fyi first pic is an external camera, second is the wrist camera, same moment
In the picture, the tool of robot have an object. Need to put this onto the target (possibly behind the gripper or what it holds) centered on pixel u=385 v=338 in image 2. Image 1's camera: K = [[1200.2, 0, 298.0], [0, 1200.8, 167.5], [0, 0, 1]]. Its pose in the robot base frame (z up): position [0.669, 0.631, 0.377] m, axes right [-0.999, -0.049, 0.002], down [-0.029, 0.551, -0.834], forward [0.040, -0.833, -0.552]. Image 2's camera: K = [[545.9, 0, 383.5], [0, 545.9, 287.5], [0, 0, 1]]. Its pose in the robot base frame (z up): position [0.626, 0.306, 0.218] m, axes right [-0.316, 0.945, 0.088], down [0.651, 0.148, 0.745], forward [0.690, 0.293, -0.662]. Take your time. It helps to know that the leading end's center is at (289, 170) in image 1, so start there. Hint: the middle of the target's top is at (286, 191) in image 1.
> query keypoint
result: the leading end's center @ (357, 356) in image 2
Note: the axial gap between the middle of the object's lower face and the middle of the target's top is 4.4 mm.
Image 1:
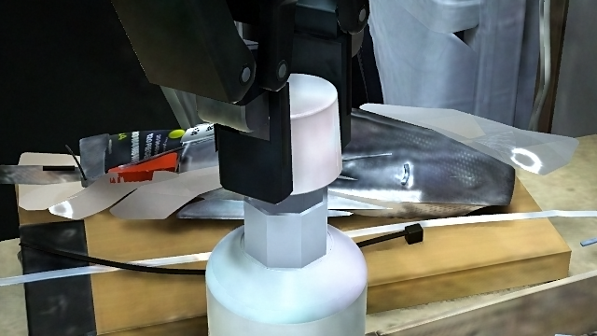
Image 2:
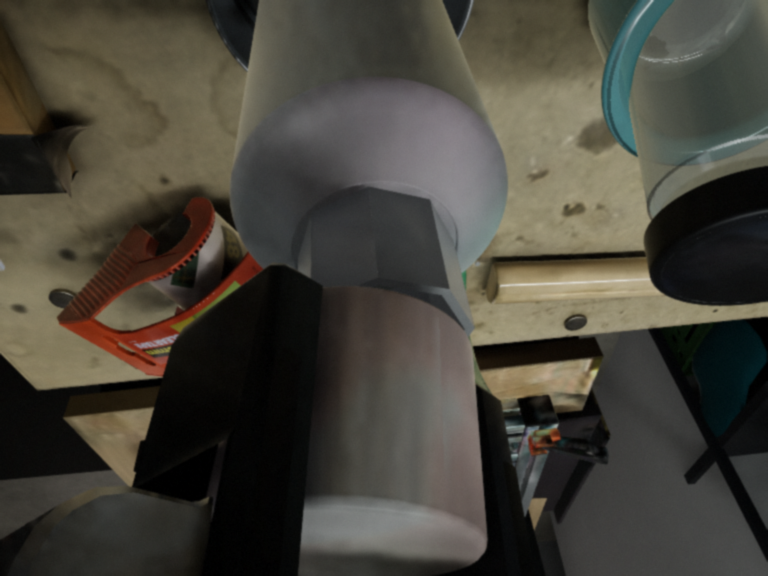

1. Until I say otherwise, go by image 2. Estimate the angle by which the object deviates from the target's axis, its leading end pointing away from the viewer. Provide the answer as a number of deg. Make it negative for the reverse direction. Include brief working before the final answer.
Leading end at (357, 356)
20 mm back along its center line: (346, 500)
If it were straight, that would be at (366, 497)
The difference has a component of 2.8 px away from the viewer
At about 3.21 px/mm, that's 2.8 / 3.21 = 0.9 mm
Its rear end leans asin(0.9 / 20) = 3° that way, so its leading end points toward the viewer
Answer: -3
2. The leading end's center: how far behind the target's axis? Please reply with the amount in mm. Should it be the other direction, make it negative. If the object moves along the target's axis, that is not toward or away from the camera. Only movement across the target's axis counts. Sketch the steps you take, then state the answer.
Image 2: leading end at (357, 356), target at (385, 338)
Image 1: leading end at (289, 170), target at (286, 191)
Let g be the gap along the axis, d the offset away from image 2's camera, and s the offset to the right in image 2
s ≈ -4.4 mm
In image 2 it looks 2.1 mm out along the axis: 0.81 g + 0.59 d + 0.02 s = 2.1
In image 1 it looks 1.1 mm across the axis (right is positive): -0.96 d + 0.29 s = 1.1
Solving: g = 4.5 mm, d = -2.5 mm
Answer: -2.5
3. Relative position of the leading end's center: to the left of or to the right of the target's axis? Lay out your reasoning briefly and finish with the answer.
Leading end at (357, 356), target at (385, 338)
Gap along the axis ≈ 4.4 mm
Pushed straight on, it lands at (355, 331)
Its miss has a component of 29.3 px to the left
Scale that way ≈ 6.72 px/mm
Offset = 29.3 / 6.72 = 4.4 mm
Answer: left
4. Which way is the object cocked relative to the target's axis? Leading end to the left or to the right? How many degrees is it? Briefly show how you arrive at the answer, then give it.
Leading end at (357, 356)
20 mm back along its center line: (346, 500)
If it were straight, that would be at (366, 497)
The difference has a component of 21.2 px to the left
At about 8.49 px/mm, that's 21.2 / 8.49 = 2.5 mm
Its rear end leans asin(2.5 / 20) = 7° that way, so its leading end points to the right
Answer: 7° right
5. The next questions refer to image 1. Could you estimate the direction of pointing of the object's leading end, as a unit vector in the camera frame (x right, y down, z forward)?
[0.08, 0.89, 0.46]
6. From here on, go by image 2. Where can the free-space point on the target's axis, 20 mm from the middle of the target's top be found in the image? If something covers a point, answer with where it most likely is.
(399, 466)
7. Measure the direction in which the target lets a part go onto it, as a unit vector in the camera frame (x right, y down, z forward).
[-0.09, -0.74, 0.66]
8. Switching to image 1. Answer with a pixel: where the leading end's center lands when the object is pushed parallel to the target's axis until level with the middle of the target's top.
(289, 182)
